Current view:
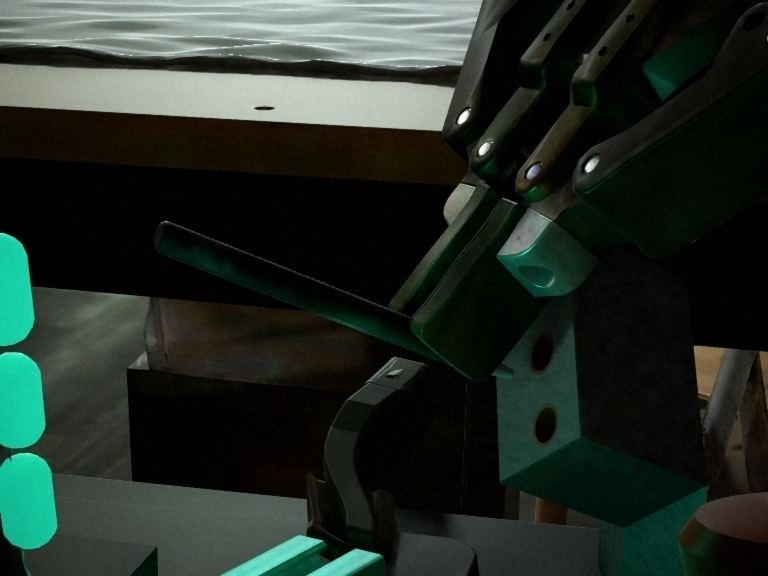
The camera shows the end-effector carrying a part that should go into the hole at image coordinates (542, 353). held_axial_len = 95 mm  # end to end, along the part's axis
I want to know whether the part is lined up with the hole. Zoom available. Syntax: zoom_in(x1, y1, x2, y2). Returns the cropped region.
zoom_in(420, 310, 580, 470)
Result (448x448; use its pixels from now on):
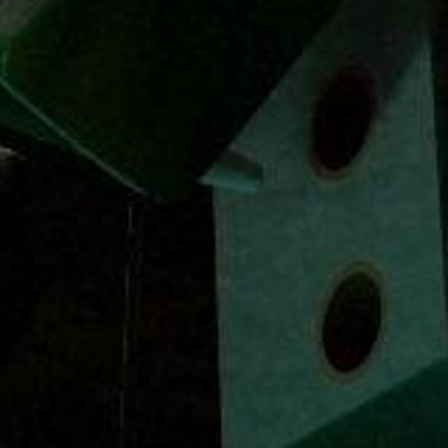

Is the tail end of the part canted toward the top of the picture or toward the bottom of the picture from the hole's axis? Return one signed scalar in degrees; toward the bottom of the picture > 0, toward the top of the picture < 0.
1

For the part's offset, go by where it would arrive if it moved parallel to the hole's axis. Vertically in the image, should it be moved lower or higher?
Higher

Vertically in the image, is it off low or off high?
Low
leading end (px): (257, 177)
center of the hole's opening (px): (342, 122)
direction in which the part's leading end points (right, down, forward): [0.81, 0.32, 0.49]
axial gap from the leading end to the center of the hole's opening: 6.1 mm
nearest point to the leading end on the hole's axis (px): (286, 99)
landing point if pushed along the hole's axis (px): (313, 199)
